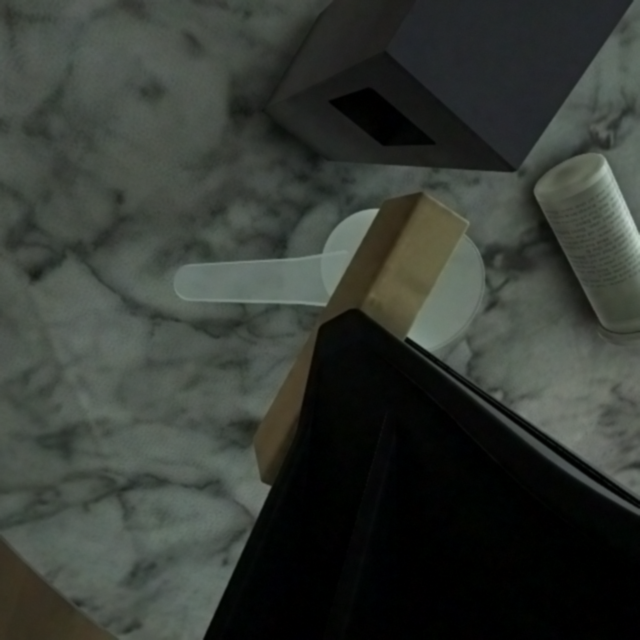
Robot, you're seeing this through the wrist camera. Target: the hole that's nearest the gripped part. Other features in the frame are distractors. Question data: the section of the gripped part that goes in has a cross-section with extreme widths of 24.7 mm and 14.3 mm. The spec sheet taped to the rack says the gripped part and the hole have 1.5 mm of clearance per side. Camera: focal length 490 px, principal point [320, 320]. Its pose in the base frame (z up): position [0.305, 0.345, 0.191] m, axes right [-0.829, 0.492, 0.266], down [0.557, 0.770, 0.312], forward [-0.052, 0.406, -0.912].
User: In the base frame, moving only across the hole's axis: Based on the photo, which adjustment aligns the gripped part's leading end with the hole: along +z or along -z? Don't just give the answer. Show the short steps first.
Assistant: Move right ≈ -20.1 mm, along [-0.39, 0.84, 0.37]
Move farther from the camera ≈ -15.3 mm, along [-0.16, 0.33, -0.93]
z: -20.1 × 0.37 + -15.3 × -0.93 = 6.8 mm
Answer: +z
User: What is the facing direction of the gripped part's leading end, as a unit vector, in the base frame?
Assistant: [-0.89, -0.45, -0.11]
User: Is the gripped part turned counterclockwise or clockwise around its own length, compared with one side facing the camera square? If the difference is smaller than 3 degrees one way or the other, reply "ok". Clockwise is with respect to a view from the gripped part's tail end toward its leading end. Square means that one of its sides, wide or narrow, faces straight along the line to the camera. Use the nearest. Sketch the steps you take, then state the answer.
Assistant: Across its leading end, its midline runs from [401, 194] to [447, 224]
Square to the camera, that would run from [399, 195] to [450, 222]
So it's rolled about 20° clockwise
Answer: Clockwise
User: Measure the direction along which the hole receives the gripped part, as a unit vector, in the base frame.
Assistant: [-0.91, -0.42, 0.00]
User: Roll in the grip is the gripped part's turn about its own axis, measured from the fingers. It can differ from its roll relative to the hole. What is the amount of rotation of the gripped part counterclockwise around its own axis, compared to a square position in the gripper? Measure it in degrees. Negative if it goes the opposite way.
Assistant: 18
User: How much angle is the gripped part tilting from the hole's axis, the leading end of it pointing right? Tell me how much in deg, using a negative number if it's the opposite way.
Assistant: -4
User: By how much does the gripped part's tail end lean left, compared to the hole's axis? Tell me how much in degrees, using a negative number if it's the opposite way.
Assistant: -4
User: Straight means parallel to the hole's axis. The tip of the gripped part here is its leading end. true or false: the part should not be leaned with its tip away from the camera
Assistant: true
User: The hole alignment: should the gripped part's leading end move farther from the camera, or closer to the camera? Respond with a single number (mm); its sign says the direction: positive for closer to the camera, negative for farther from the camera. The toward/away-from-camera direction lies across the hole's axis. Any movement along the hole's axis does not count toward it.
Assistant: 15.3
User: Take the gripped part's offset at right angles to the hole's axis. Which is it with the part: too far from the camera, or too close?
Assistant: Too far from the camera, 15.3 mm.
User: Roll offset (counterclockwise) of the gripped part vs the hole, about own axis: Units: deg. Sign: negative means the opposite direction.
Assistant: 8
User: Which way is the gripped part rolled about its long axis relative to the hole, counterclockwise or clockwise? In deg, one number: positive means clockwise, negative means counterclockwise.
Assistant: -8
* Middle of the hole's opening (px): [377, 120]
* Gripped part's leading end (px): [424, 209]
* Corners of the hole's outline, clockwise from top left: [327, 101], [370, 86], [438, 144], [383, 146]
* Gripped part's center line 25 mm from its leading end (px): [375, 297]
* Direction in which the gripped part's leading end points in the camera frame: [0.48, -0.87, -0.04]
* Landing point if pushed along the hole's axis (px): [441, 184]
